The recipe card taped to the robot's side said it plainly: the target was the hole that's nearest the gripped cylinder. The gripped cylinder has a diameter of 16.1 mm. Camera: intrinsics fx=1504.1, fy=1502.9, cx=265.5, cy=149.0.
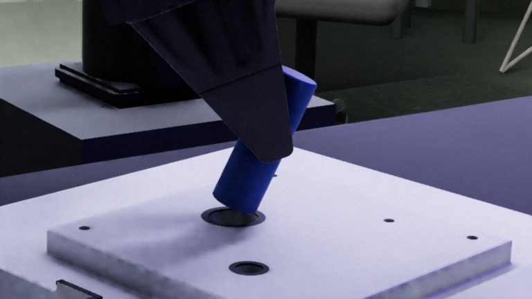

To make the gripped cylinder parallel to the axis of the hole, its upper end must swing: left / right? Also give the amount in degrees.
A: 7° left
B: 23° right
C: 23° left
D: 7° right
C
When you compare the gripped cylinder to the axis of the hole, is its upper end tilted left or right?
right
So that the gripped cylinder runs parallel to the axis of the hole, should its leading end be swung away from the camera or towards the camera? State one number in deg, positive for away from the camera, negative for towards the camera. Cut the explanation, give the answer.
3
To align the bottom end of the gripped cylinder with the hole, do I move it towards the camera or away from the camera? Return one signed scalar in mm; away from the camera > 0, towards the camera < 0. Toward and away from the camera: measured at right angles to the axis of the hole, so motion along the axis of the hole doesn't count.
0.0
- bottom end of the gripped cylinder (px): (233, 204)
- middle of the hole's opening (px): (233, 216)
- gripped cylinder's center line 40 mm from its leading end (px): (284, 98)
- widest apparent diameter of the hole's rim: 50 px
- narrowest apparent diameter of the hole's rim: 16 px
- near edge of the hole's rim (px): (233, 224)
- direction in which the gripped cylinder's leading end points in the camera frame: [-0.43, 0.88, 0.20]
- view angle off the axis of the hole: 71°
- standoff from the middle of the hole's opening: 4.5 mm
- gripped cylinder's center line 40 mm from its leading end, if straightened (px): (237, 89)
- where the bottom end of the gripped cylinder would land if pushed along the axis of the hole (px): (233, 216)
